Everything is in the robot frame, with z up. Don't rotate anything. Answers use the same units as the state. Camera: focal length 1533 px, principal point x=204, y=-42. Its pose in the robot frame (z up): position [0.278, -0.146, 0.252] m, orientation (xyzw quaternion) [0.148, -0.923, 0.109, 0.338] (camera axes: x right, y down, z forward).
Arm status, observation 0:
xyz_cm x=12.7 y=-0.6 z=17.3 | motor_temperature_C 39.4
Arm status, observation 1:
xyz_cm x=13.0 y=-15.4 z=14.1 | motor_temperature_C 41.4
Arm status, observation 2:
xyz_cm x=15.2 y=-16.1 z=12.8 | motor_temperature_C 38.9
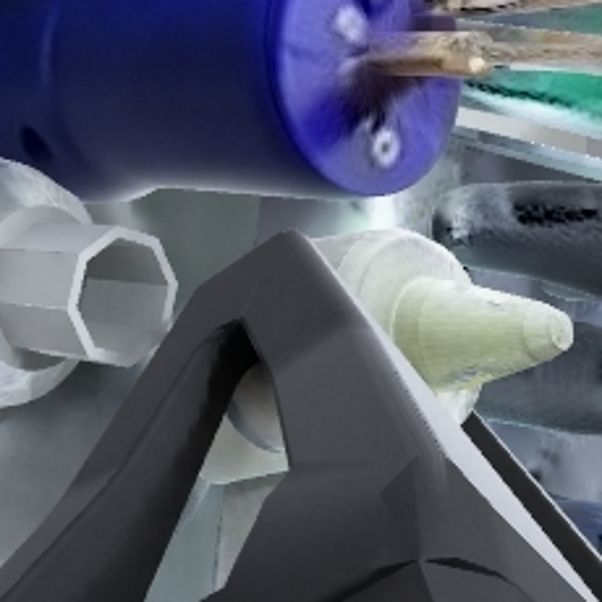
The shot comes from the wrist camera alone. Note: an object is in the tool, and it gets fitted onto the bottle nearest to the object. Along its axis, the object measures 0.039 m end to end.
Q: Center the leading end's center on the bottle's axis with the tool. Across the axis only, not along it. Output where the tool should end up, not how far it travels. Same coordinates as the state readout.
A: x=15.1 y=-16.5 z=12.8
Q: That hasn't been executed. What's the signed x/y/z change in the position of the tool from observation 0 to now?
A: x=2.5 y=-15.5 z=-4.5
